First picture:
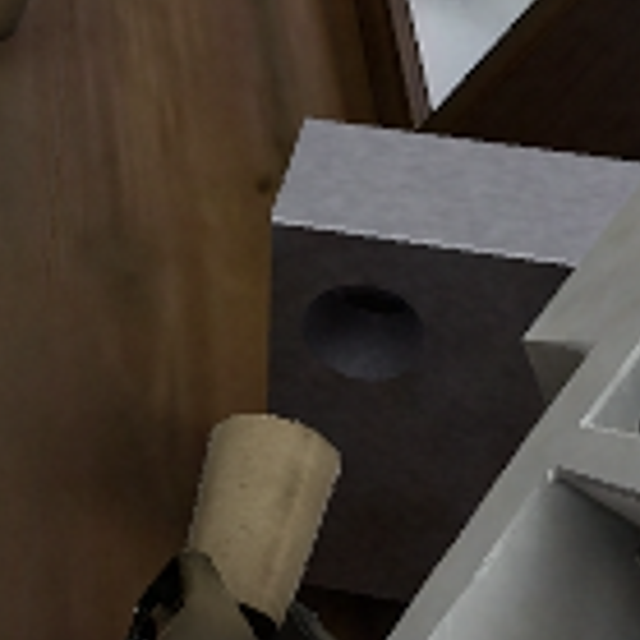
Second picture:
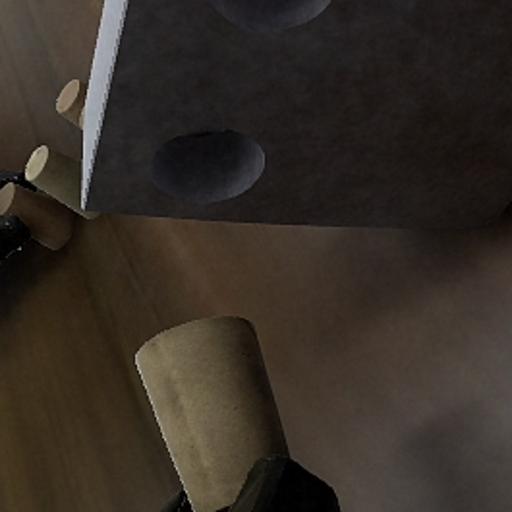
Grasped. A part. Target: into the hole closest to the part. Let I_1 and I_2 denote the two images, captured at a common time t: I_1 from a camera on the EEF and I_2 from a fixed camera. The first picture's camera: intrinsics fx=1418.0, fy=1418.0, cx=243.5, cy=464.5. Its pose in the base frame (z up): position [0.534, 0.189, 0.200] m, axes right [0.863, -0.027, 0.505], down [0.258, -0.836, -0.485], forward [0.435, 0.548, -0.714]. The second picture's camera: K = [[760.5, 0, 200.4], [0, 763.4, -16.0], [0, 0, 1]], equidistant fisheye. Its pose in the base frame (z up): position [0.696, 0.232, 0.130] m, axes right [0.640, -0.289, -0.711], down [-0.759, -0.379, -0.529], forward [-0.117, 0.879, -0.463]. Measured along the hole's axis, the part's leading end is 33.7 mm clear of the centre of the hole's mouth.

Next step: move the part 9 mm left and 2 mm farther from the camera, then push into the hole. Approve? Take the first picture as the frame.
Not yet. That move goes the wrong way. Swing the part's rear end 12° closer to the camera, pivoting on its leading end. Move the part 9 mm right and 2 mm farther from the camera. Then slide it straight in.

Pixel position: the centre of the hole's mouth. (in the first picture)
[363, 333]

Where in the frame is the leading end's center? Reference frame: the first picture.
[275, 450]

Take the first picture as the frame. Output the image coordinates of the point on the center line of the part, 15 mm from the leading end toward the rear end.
[252, 532]

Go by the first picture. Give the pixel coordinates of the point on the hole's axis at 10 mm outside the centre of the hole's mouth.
[353, 372]

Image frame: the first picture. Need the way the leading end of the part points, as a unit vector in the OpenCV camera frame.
[0.25, -0.84, 0.48]

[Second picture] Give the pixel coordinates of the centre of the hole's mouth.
[207, 167]

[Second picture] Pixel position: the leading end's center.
[195, 344]

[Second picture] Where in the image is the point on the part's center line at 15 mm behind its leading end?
[220, 422]

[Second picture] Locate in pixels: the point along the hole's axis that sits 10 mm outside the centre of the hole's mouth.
[212, 208]

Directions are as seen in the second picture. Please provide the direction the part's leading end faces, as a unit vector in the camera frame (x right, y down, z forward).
[-0.28, -0.62, 0.73]

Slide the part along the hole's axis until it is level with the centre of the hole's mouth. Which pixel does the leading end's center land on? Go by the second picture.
[180, 194]

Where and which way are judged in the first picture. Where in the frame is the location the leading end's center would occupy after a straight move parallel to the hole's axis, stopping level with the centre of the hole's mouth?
[316, 311]
